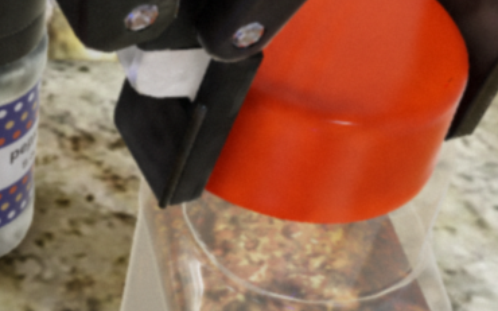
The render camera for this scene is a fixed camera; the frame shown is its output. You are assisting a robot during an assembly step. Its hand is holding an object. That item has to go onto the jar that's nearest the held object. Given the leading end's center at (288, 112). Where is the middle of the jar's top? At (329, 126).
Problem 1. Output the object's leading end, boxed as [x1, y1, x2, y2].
[134, 18, 436, 224]
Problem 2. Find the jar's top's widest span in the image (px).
263 px
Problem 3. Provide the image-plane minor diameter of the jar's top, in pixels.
169 px
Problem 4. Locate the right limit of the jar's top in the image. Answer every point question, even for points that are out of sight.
(457, 160)
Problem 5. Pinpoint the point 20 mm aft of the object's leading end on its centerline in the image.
(316, 26)
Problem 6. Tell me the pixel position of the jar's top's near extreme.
(308, 216)
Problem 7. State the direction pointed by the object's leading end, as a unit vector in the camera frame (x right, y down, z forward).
[-0.25, 0.75, 0.61]
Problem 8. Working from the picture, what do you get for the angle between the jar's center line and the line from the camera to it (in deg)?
50°
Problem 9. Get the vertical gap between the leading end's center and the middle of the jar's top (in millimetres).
8.2 mm
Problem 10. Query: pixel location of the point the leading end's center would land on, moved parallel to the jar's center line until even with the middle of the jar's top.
(280, 145)
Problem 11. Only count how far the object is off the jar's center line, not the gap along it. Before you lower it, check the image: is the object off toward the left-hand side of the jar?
Yes
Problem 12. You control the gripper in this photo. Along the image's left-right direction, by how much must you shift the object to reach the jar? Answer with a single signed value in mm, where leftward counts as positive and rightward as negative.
-8.2 mm
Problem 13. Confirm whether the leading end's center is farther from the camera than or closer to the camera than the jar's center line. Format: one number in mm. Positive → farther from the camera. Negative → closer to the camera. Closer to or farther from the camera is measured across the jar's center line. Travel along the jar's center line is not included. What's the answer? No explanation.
-9.0
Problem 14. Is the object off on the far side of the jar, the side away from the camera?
No
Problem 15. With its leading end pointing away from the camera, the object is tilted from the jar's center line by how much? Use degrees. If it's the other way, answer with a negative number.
-2
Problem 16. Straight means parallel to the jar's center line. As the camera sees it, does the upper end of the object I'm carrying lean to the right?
Yes
